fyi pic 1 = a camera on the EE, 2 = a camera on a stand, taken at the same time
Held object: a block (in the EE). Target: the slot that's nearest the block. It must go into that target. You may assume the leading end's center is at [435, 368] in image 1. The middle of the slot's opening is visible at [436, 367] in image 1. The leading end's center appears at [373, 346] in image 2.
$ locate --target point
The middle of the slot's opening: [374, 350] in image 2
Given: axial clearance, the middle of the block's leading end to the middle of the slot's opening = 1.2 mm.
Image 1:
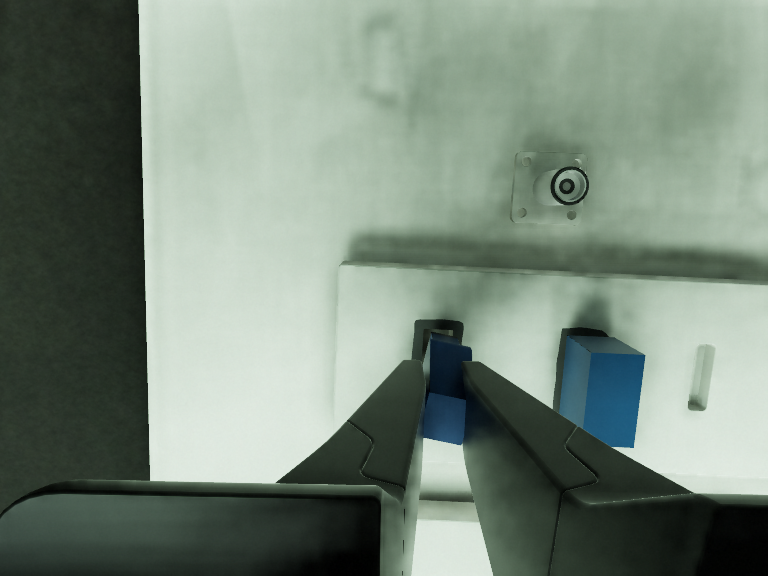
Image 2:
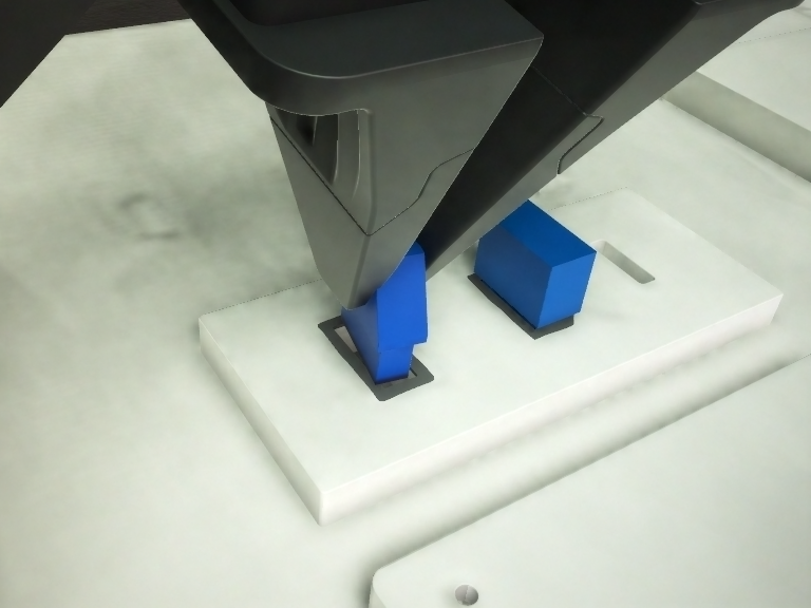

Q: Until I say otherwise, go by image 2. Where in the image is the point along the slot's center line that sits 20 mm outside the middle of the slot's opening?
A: [382, 265]

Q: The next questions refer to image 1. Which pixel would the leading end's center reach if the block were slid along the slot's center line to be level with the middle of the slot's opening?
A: [434, 367]

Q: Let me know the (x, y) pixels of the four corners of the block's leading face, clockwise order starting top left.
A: [431, 331], [457, 337], [439, 404], [414, 399]

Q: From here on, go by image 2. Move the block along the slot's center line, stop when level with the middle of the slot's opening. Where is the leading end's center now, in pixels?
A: [372, 351]

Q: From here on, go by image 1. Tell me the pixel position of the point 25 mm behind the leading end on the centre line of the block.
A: [445, 417]

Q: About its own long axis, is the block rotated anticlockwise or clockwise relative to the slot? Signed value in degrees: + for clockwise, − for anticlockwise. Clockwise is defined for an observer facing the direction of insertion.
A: 9.5

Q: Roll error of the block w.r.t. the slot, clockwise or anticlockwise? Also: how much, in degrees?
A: Clockwise, 9.5 degrees

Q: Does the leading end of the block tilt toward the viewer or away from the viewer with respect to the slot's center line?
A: Toward

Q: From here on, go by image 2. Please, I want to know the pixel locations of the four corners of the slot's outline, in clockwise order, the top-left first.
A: [331, 327], [364, 316], [418, 375], [384, 389]

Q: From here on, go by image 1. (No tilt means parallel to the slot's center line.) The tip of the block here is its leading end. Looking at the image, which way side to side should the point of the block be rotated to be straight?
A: Left

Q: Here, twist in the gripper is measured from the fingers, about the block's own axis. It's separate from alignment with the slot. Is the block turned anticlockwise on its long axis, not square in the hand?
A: No

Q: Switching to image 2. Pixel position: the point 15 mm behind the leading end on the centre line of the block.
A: [382, 287]

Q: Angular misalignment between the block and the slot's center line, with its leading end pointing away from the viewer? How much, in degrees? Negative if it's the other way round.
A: 4.0

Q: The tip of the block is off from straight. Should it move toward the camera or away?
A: toward
